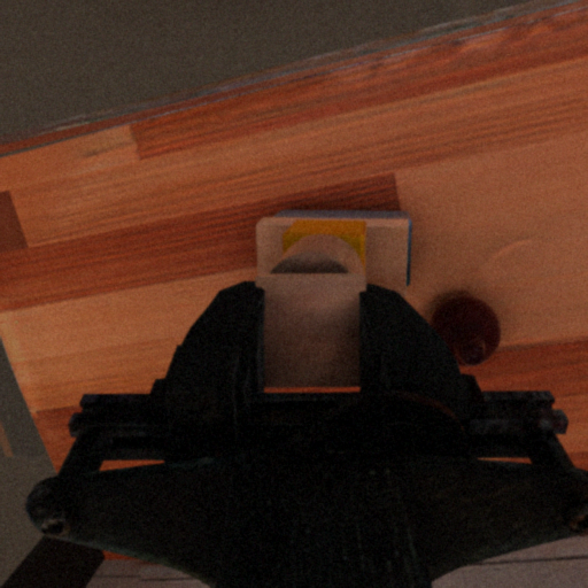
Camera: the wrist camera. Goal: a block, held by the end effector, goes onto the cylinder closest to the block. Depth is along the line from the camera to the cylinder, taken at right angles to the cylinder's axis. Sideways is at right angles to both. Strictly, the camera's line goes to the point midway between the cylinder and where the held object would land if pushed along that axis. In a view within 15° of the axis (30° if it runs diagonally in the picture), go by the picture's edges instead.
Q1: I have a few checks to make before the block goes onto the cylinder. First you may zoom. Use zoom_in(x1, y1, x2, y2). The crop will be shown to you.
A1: zoom_in(220, 230, 420, 430)
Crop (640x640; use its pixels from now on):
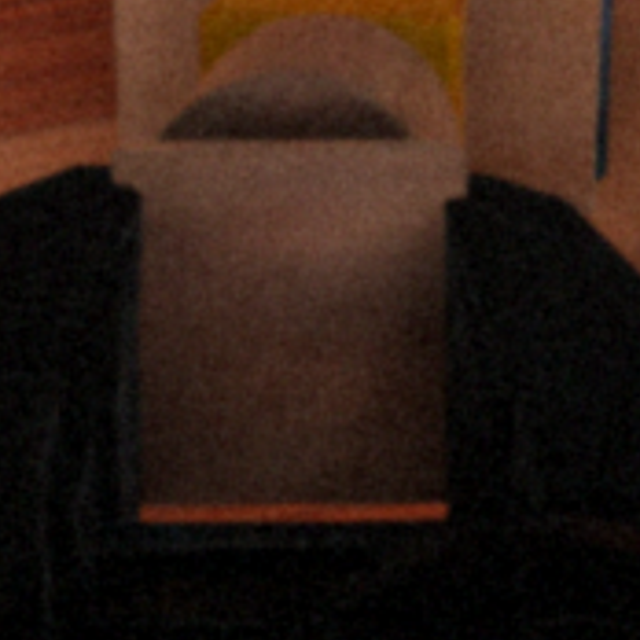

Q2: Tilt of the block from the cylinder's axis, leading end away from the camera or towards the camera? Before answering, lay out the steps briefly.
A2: Leading end at x=288, y=304
10 mm back along its center line: x=290, y=321
If it were straight, that would be at x=272, y=344
The difference has a component of 26.8 px towards the camera
At about 10.89 px/mm, that's 26.8 / 10.89 = 2.5 mm
Its rear end leans asin(2.5 / 10) = 14° that way, so its leading end points away from the camera
Answer: away

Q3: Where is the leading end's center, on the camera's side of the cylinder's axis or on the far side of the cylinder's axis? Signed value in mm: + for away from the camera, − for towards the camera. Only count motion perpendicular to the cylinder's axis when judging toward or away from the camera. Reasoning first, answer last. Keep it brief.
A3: Leading end at x=288, y=304, cylinder at x=287, y=228
Gap along the axis ≈ 5.5 mm
Pushed straight on, it lands at x=296, y=284
Its miss has a component of 47.9 px away from the camera
Scale that way ≈ 10.12 px/mm
Offset = 47.9 / 10.12 = 4.7 mm
Answer: 4.7

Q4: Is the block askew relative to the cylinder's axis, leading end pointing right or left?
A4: left

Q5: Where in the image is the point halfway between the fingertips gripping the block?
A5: x=289, y=295

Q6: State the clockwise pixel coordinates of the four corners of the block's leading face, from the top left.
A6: x=123, y=141, x=450, y=138, x=450, y=464, x=128, y=466
